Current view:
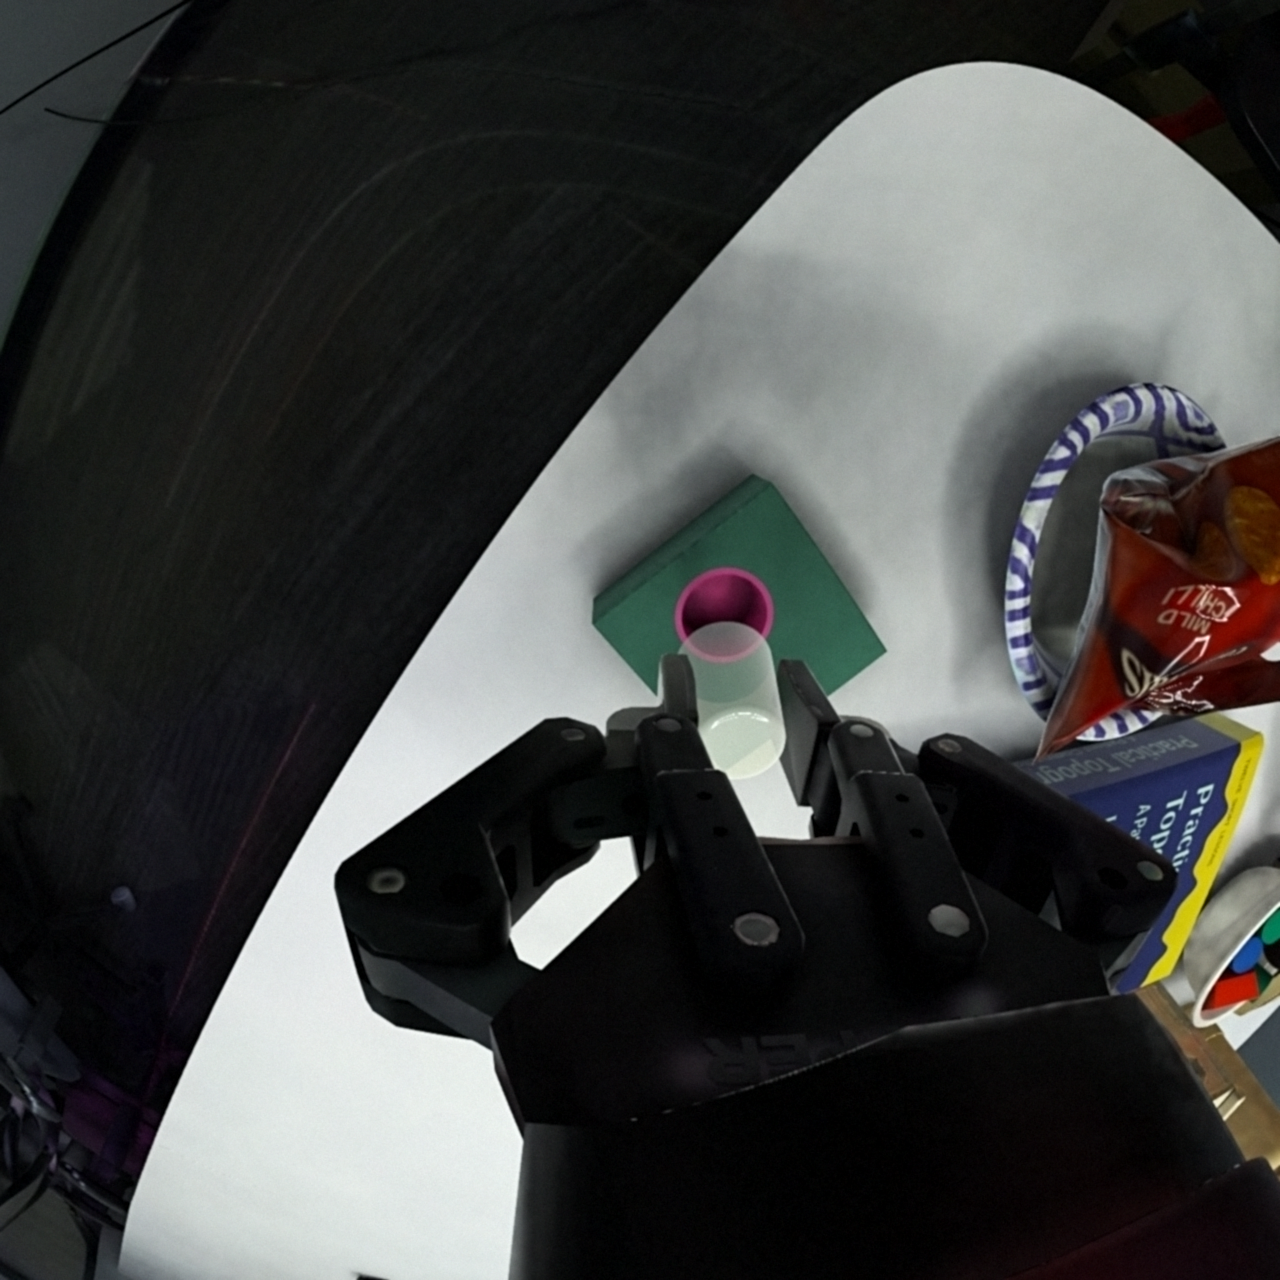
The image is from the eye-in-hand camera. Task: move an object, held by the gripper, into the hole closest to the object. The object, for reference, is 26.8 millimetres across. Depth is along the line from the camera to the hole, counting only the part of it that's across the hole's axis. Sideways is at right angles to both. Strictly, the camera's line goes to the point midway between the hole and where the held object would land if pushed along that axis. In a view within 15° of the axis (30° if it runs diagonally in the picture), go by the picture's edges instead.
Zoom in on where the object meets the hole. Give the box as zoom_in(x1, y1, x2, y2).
zoom_in(540, 560, 820, 840)
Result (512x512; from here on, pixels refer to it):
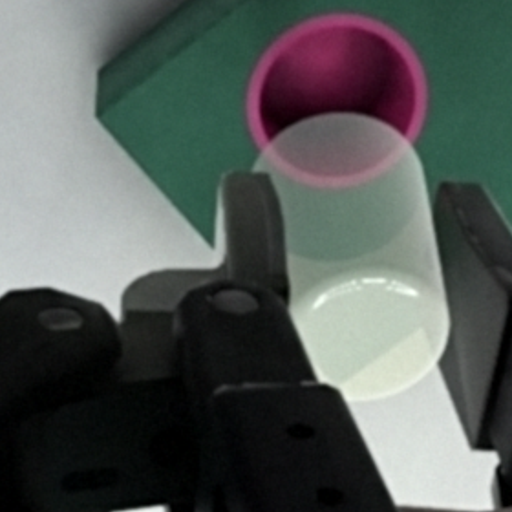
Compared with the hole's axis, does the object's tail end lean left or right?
left
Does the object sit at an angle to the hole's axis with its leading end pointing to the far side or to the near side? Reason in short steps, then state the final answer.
If it were straight, the object would be seen about 25° from end-on
It's seen about 34° from end-on
Its tail end leans 34 - 25 = 9° to the far side, so its leading end points to the near side
Answer: near side
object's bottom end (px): (335, 190)
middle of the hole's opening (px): (338, 103)
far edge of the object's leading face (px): (369, 253)
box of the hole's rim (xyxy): [259, 26, 415, 176]
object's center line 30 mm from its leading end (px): (360, 314)
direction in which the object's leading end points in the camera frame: [0.00, -0.51, 0.86]
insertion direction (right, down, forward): [-0.05, -0.35, 0.94]
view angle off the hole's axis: 21°
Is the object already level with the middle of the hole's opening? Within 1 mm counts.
no
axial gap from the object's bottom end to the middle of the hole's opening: 36.0 mm
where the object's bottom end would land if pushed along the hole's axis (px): (301, 113)
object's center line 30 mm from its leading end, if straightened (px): (374, 278)
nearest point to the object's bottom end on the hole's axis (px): (378, 177)
